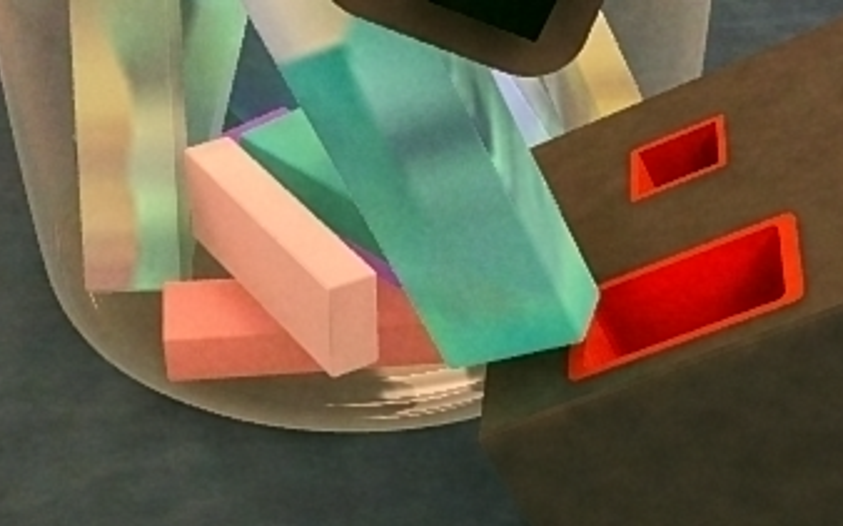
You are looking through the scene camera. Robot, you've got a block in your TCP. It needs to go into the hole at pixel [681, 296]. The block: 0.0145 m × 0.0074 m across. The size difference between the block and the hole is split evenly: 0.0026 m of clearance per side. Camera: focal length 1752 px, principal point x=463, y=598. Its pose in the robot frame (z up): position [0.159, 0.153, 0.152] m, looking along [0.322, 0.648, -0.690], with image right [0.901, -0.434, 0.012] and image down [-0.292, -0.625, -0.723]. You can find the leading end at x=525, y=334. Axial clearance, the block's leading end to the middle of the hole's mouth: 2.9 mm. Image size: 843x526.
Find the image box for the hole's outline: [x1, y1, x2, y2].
[584, 222, 786, 370]
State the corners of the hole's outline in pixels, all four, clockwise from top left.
x=587, y=295, x=778, y=222, x=786, y=297, x=584, y=370
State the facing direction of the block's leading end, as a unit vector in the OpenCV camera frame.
[0.43, 0.69, 0.58]
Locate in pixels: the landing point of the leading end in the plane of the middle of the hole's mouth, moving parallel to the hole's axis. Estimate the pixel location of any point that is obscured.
x=538, y=357
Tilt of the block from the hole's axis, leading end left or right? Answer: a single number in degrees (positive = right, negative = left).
-1
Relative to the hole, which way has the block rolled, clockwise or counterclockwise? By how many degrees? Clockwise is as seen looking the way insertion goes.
Clockwise, 12°
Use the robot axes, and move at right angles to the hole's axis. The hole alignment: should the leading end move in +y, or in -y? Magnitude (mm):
-y, 5 mm
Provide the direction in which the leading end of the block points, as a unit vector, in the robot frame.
[0.37, -0.24, -0.90]
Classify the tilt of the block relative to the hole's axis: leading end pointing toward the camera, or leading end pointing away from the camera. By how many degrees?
Toward, 1°
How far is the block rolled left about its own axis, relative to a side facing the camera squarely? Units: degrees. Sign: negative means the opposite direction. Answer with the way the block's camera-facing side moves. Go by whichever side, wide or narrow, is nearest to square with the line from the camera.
+30
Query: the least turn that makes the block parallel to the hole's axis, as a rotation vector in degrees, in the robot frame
[0, -2, 0]
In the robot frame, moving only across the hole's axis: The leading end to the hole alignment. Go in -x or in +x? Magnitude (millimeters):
+x, 12 mm
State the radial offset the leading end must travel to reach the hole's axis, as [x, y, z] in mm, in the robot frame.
[12.0, -5.3, 6.8]
